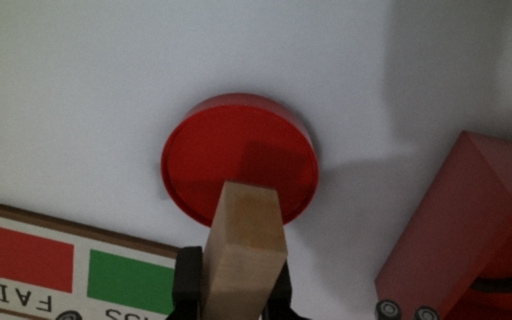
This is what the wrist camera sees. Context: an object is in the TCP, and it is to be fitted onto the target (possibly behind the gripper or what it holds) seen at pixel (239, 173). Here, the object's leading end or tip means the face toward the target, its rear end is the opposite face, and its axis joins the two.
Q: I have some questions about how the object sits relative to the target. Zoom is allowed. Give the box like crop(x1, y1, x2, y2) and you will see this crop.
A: crop(100, 20, 400, 320)
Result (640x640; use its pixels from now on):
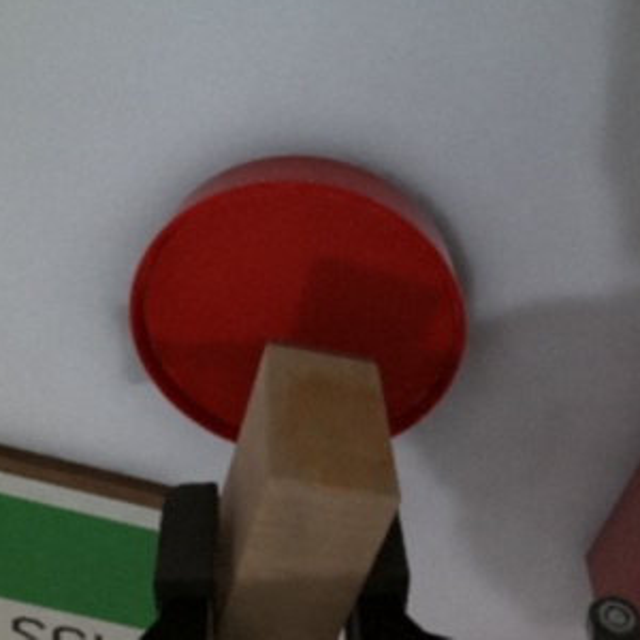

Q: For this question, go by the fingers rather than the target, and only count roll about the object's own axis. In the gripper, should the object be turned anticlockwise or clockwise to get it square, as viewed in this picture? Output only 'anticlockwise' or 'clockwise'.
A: anticlockwise

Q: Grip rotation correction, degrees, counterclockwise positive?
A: +13°

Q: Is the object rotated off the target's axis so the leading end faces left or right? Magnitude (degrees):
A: left, 7 degrees

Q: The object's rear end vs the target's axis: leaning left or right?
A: right

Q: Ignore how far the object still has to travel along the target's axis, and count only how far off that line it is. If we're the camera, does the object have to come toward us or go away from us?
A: toward us

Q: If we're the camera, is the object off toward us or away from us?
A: away from us

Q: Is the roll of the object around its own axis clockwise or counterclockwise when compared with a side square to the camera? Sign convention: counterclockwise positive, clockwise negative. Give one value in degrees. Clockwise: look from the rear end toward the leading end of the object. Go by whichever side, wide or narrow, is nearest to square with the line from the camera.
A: -16

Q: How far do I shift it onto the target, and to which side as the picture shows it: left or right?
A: 1.3 mm to the left

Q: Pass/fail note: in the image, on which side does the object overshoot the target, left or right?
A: Right

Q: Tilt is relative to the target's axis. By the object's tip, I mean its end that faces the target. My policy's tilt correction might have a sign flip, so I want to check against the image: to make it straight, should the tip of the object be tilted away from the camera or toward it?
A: The tip should be tilted toward the camera.

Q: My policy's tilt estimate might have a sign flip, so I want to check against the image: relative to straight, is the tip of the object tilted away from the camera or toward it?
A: The tip is tilted away from the camera.
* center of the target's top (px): (297, 327)
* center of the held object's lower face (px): (284, 453)
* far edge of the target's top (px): (279, 442)
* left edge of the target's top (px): (139, 302)
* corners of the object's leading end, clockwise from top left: (269, 336), (372, 356), (297, 549), (208, 537)
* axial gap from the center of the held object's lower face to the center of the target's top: 27.9 mm
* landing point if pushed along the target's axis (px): (301, 347)
